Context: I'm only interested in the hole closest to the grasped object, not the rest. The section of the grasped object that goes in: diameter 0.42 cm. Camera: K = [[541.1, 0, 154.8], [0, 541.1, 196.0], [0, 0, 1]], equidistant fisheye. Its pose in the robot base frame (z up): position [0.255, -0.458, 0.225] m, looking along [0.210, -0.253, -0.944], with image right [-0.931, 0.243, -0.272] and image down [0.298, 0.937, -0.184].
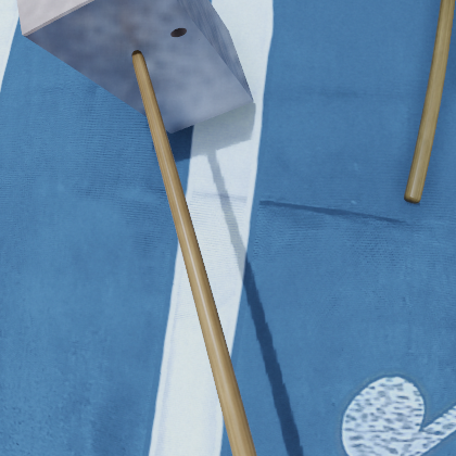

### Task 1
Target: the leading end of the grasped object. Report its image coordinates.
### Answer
(136, 51)
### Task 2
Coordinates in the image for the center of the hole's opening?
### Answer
(178, 32)
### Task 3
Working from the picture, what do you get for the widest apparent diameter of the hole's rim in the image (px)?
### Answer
17
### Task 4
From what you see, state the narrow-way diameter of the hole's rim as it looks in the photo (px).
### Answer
8
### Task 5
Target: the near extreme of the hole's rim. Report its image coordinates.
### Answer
(177, 28)
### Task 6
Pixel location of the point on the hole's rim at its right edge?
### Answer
(186, 30)
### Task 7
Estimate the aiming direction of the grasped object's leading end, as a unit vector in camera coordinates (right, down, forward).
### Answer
[-0.24, -0.93, 0.27]
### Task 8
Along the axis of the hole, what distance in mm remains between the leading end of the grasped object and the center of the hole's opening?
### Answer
1.8 mm
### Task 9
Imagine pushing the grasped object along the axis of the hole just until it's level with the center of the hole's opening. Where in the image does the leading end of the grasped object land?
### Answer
(134, 47)
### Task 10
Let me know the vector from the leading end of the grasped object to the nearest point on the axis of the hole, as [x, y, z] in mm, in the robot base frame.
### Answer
[-14.2, 0.0, -0.9]
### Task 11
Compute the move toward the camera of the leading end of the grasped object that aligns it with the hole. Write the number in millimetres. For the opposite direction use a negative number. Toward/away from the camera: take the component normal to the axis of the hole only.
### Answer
1.0
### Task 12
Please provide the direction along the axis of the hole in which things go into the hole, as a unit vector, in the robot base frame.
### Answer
[0.00, -1.00, 0.00]
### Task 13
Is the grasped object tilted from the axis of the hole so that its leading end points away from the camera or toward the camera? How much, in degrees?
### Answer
1.3° away
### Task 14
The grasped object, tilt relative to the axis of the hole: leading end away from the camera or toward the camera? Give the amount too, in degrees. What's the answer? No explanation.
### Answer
1.3° away
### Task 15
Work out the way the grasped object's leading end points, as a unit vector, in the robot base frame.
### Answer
[0.01, -1.00, -0.02]
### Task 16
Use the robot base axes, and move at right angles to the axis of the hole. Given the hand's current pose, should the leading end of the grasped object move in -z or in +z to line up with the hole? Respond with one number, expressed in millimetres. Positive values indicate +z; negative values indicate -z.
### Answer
-0.9
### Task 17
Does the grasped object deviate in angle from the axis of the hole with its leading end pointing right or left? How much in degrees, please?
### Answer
0.2° left
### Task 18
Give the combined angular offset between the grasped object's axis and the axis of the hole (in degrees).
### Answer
1.3
